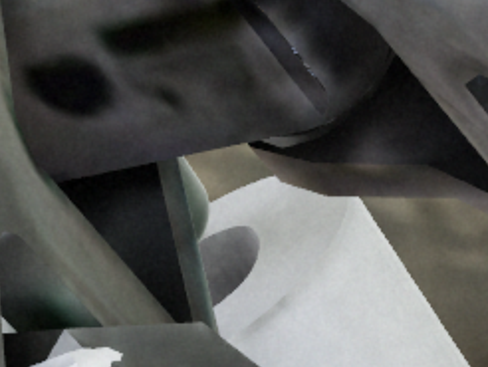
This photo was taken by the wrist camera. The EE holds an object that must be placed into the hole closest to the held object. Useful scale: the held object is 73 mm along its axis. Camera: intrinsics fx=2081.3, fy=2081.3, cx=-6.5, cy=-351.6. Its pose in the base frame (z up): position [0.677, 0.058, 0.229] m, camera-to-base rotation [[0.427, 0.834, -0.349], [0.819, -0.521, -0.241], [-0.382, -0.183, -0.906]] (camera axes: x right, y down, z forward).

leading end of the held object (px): [168, 247]
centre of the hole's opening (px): [199, 277]
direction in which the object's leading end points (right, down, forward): [0.56, 0.83, 0.05]
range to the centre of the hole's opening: 17.6 cm
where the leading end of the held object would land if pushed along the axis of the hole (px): [185, 274]

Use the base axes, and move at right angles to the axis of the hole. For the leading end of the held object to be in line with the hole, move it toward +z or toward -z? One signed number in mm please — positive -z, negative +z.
-1.8

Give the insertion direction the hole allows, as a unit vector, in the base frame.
[0.91, 0.00, -0.41]

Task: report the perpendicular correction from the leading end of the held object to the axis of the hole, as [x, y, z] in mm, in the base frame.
[0.8, 1.5, 1.8]

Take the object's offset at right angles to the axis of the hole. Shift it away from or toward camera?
Toward

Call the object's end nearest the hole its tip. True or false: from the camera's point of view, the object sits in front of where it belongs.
False

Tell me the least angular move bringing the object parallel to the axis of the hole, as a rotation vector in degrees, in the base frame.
[0, 0, -1]

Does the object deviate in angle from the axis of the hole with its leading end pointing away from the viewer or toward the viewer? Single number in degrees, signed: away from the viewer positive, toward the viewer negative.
0

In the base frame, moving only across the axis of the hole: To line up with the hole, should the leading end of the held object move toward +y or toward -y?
+y
